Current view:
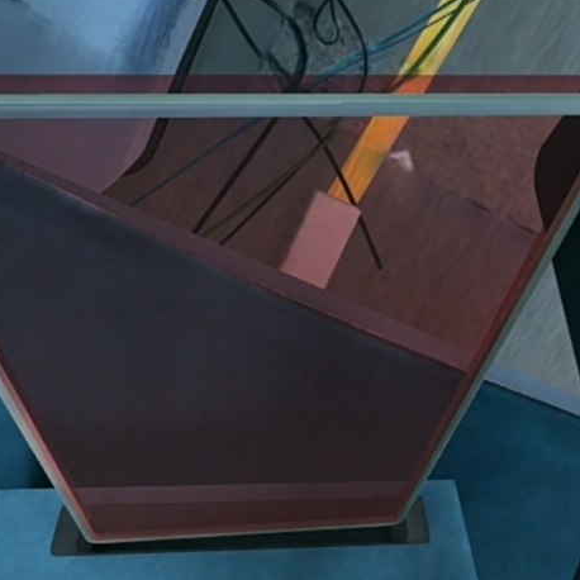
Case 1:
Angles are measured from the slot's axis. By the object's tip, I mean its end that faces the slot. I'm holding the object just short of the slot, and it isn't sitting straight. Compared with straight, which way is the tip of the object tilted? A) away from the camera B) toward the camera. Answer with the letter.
A
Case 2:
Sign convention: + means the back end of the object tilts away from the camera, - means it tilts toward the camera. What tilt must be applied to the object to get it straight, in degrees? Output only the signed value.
+3
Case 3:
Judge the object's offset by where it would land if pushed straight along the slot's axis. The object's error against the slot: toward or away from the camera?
Toward
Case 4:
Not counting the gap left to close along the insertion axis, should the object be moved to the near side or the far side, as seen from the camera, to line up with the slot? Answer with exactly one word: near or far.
far
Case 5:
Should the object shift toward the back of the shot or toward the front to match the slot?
Toward the back
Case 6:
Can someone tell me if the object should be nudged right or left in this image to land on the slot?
It should be nudged left.
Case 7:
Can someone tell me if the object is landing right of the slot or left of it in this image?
It's landing right of it.
